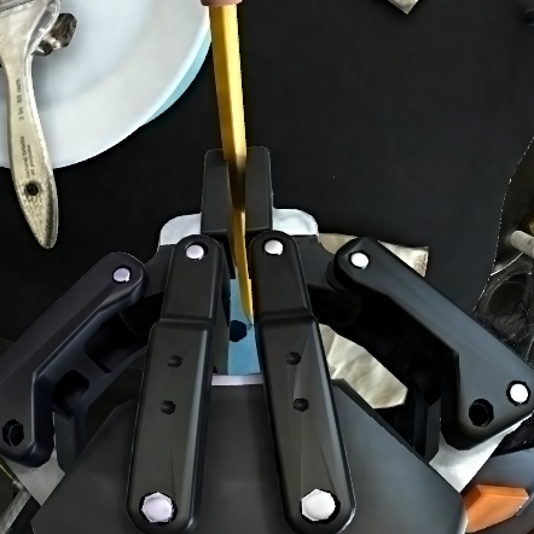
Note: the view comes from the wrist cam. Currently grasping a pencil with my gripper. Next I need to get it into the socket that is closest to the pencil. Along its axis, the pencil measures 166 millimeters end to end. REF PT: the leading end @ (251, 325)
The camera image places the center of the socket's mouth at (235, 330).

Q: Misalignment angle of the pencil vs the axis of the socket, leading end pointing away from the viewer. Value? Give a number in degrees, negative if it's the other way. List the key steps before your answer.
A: If it were straight, the pencil would be seen about 27° from end-on
It's seen about 33° from end-on
Its rear end leans 33 - 27 = 6° away from the viewer, so its leading end points toward the viewer
Answer: -6

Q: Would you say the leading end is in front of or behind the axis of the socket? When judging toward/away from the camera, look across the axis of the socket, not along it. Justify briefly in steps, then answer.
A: Leading end at (251, 325), socket at (235, 330)
Gap along the axis ≈ 0.4 mm
Pushed straight in, it lands at (251, 325)
Its miss has a component of 2.1 px away from the viewer
Scale that way ≈ 1.83 px/mm
Offset = 2.1 / 1.83 = 1.1 mm
Answer: behind

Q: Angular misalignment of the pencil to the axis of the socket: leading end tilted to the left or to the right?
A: left
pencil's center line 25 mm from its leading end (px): (248, 293)
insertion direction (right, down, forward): [0.05, 0.66, 0.75]
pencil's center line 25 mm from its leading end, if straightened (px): (247, 299)
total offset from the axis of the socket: 8.6 mm
